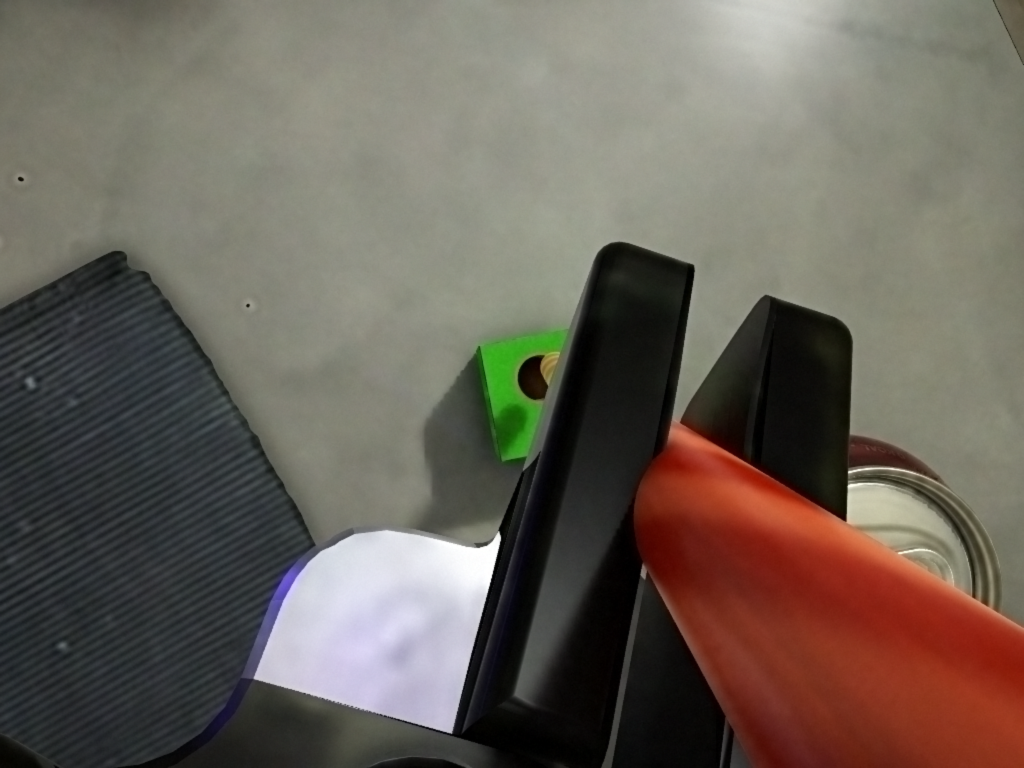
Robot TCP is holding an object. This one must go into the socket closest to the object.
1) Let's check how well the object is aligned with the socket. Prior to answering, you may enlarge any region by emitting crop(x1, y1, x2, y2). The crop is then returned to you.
crop(490, 310, 620, 440)
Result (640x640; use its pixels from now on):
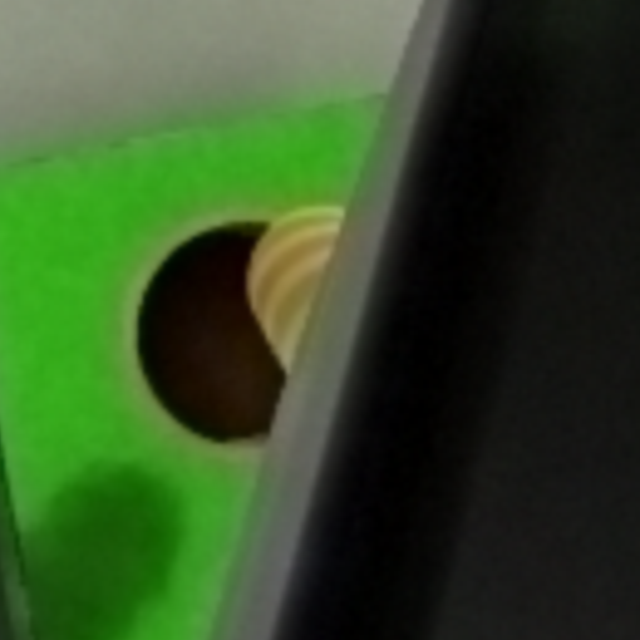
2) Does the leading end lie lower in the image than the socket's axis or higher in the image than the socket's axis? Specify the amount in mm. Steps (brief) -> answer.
Leading end at [324, 281], socket at [248, 334]
Gap along the axis ≈ 21.5 mm
Pushed straight in, it lands at [283, 288]
Its miss has a component of 46.0 px up in the image
Scale that way ≈ 16.37 px/mm
Offset = 46.0 / 16.37 = 2.8 mm
Final answer: higher, 2.8 mm
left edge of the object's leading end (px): [247, 281]
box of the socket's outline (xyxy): [136, 221, 360, 447]
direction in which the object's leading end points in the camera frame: [0.00, -0.07, 1.00]
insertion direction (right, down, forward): [-0.06, 0.00, 1.00]
